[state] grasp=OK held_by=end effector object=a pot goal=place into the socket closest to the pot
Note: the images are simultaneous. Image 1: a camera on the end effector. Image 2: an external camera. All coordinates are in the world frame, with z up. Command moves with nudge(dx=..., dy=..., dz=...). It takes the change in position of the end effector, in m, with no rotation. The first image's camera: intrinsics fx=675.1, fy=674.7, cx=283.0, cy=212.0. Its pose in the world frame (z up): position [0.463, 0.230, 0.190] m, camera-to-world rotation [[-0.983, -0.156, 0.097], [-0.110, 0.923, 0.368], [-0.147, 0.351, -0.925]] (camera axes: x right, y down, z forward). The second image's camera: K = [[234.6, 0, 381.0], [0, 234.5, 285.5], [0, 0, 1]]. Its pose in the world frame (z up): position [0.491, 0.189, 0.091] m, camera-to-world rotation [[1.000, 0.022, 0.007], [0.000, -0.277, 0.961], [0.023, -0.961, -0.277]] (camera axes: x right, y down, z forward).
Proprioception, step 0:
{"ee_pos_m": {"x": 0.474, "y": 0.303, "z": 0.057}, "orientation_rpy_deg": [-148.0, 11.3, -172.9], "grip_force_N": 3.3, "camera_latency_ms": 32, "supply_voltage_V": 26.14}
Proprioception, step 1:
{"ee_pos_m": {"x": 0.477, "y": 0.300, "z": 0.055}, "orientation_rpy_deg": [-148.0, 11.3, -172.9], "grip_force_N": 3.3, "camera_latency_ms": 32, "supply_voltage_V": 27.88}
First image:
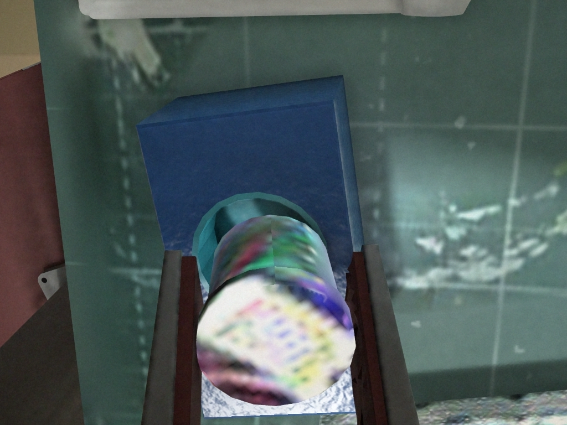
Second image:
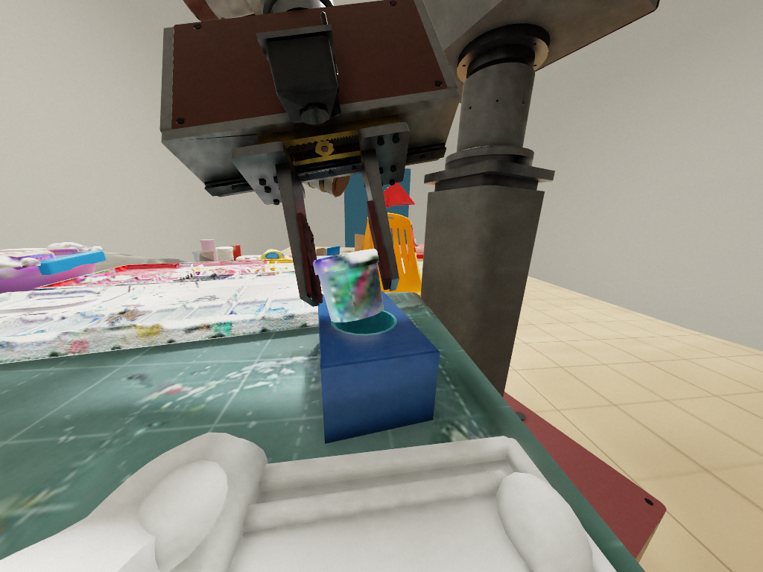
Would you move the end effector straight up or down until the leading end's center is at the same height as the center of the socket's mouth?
nudge(dx=0.000, dy=0.000, dz=-0.004)

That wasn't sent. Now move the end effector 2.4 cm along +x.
nudge(dx=0.024, dy=0.000, dz=0.000)

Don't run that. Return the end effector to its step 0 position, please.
nudge(dx=-0.003, dy=0.003, dz=0.002)
